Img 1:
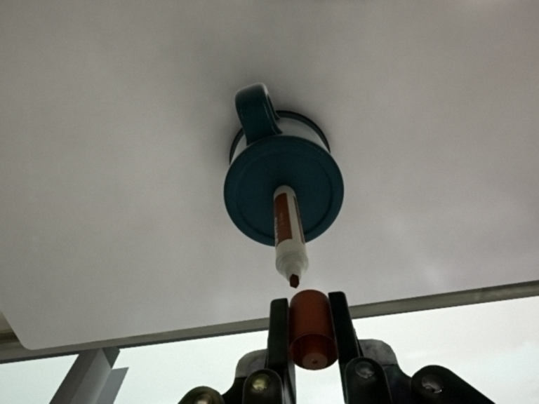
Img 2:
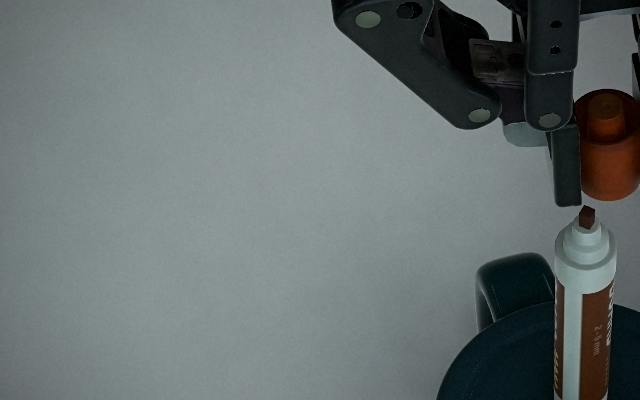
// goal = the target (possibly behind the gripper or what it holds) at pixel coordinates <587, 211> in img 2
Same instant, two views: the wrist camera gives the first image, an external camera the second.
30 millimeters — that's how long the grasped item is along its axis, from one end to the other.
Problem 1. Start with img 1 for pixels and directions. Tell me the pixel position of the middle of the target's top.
[294, 285]

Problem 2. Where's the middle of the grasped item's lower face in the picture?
[310, 305]

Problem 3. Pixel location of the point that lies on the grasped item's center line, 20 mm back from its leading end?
[312, 340]

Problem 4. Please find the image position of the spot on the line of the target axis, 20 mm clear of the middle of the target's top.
[298, 313]

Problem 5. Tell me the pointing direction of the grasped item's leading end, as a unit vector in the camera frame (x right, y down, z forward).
[0.05, -0.40, 0.92]

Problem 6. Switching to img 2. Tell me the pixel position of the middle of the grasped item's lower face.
[608, 175]

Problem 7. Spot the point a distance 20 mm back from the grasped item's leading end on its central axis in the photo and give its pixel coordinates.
[606, 130]

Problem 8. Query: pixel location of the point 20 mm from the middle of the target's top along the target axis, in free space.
[588, 168]

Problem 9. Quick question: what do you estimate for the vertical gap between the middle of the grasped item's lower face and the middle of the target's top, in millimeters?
15.9

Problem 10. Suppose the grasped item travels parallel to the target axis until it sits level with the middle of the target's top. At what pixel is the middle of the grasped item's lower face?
[607, 208]

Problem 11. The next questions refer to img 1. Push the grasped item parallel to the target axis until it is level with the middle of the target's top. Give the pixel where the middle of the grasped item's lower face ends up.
[306, 283]

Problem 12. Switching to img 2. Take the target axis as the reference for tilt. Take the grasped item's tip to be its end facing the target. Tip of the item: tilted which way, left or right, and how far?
3° to the right

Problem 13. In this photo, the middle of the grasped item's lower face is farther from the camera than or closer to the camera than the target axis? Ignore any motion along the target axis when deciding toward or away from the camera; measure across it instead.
Farther

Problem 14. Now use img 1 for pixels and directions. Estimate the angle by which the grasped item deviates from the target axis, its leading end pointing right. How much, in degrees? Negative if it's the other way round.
3

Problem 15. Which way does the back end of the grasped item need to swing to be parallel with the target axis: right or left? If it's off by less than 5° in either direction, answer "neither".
neither
